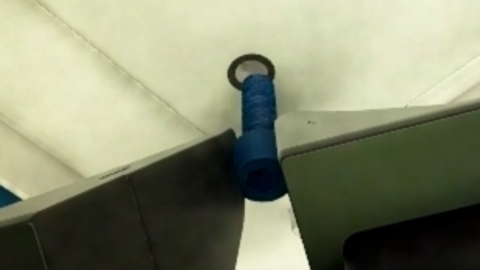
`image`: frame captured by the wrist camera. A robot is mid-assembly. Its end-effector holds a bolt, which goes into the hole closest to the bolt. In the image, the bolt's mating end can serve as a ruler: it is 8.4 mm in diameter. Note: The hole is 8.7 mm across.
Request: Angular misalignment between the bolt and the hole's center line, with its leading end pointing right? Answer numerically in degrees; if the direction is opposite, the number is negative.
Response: +1
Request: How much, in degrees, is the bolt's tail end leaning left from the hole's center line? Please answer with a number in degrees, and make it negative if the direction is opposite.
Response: +1
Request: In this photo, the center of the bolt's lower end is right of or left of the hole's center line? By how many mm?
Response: 1.4 mm right
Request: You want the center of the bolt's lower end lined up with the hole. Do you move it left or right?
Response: left
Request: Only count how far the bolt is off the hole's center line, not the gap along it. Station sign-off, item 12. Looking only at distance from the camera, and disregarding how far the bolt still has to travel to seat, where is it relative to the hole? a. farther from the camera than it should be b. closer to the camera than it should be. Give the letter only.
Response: b
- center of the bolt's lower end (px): (257, 86)
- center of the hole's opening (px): (251, 73)
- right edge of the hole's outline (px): (267, 72)
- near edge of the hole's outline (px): (250, 60)
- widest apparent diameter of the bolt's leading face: 33 px
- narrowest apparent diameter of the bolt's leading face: 26 px
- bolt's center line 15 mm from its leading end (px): (261, 130)
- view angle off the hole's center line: 39 deg
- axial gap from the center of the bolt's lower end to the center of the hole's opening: 9.7 mm
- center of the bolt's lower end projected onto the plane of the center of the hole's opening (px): (255, 61)
